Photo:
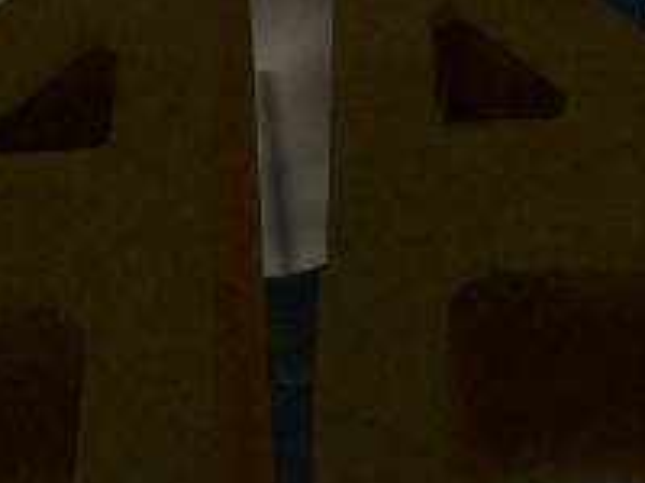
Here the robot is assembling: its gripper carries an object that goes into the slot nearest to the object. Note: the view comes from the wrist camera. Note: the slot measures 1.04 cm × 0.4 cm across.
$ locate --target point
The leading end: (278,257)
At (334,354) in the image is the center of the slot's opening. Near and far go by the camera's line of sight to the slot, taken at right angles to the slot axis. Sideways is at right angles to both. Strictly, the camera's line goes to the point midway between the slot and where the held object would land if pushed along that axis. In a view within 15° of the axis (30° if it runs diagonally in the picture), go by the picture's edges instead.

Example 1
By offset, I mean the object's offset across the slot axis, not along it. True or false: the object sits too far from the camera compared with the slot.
True
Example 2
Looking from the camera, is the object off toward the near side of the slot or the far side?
Far side
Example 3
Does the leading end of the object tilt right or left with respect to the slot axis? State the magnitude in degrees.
Left, 6°
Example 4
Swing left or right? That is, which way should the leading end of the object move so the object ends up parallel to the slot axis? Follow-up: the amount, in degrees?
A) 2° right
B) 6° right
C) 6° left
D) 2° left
B
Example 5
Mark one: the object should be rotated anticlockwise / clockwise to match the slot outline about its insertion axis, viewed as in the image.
clockwise
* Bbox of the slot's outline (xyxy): [253, 323, 415, 385]
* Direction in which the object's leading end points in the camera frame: [0.05, 0.43, 0.90]
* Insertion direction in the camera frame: [0.16, 0.41, 0.90]
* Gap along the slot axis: 18.3 mm
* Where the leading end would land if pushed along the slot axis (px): (324,344)
